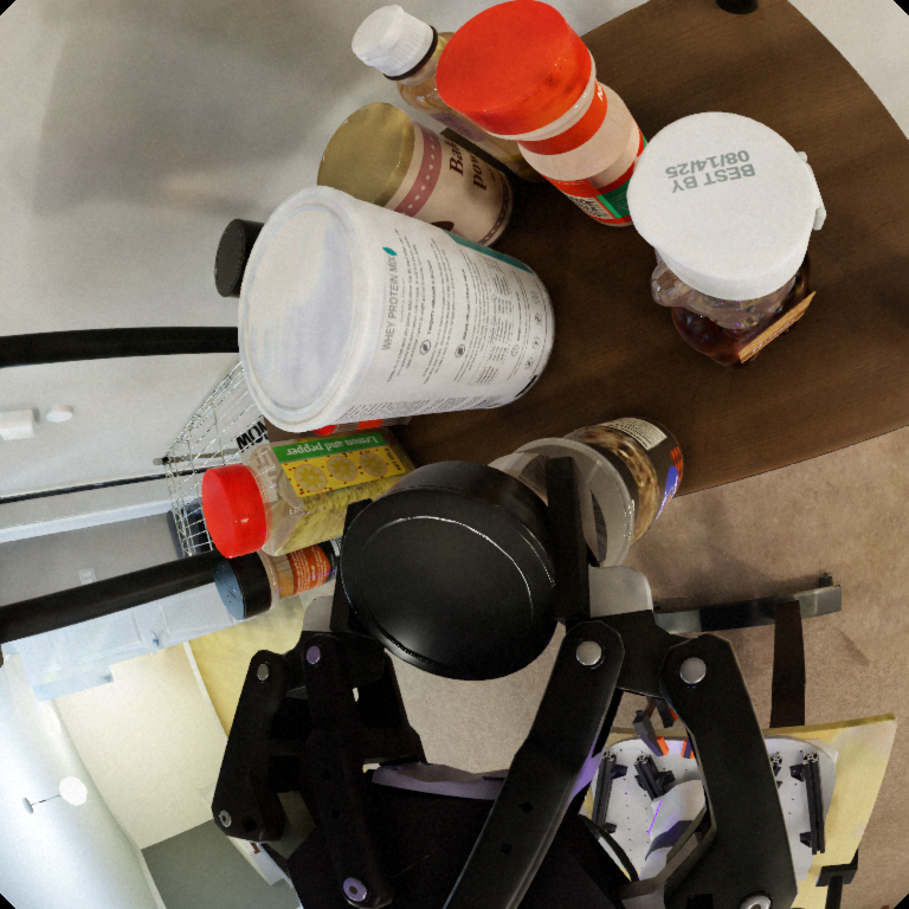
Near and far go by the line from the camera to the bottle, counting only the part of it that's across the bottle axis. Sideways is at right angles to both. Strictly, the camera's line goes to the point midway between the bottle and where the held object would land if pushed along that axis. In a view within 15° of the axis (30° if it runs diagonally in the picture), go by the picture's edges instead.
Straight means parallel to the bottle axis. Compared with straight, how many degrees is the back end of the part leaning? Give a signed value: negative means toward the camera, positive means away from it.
-10°

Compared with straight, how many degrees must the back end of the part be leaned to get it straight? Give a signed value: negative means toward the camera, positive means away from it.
+10°

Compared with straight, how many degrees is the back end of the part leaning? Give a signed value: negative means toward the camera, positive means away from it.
-10°

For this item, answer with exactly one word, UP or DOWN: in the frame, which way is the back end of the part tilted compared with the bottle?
DOWN

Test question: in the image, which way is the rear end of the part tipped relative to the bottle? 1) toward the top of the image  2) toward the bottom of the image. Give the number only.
2

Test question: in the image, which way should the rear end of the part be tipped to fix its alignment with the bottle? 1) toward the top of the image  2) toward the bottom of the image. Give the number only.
1

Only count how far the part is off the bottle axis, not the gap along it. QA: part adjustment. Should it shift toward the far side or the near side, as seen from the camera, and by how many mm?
Near side, 4.8 mm

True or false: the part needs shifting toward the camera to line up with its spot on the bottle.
True

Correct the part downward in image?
Yes

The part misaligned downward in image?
No

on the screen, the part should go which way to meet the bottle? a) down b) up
a
